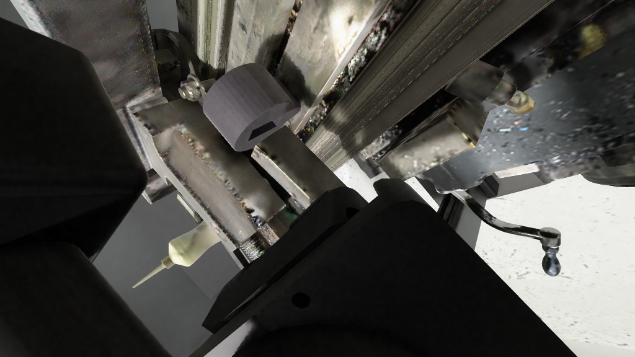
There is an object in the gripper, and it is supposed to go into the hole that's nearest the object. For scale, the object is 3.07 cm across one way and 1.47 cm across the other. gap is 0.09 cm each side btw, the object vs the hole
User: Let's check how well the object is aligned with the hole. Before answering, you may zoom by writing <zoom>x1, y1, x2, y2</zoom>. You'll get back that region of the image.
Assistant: <zoom>180, 50, 340, 210</zoom>
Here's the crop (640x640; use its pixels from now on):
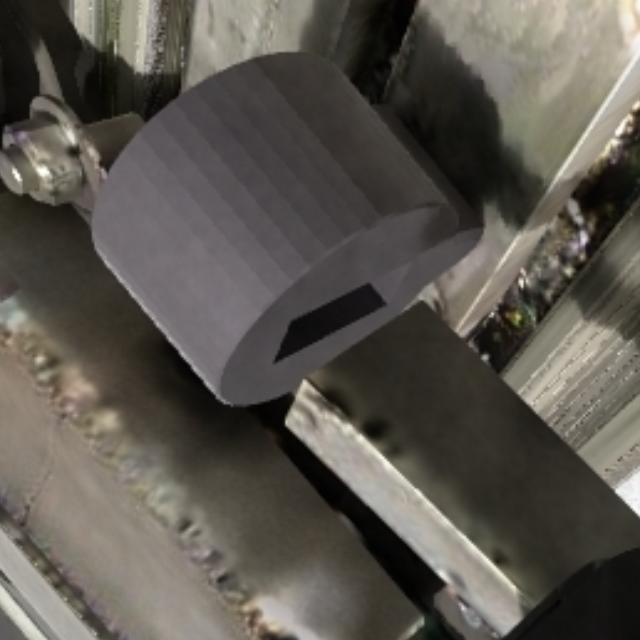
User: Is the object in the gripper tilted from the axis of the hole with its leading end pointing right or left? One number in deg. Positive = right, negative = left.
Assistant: -5.7
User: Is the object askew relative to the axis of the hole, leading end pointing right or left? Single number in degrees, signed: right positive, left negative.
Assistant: -5.7
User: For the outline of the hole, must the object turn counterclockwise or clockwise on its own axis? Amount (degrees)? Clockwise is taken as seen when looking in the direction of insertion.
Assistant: counterclockwise, 2.2°
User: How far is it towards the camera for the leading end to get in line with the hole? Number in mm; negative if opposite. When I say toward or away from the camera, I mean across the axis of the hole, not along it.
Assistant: -24.9
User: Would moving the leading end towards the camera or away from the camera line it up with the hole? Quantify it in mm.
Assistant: away, 24.9 mm
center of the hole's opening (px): x=344, y=311
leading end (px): x=354, y=358
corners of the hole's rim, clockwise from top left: x=291, y=320, x=413, y=260, x=388, y=304, x=272, y=364
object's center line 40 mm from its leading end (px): x=515, y=518
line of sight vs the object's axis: 76.3°
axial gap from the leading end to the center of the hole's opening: 15.2 mm
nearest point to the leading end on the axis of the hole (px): x=391, y=368
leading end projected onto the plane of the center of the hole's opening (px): x=299, y=292
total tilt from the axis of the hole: 5.7°
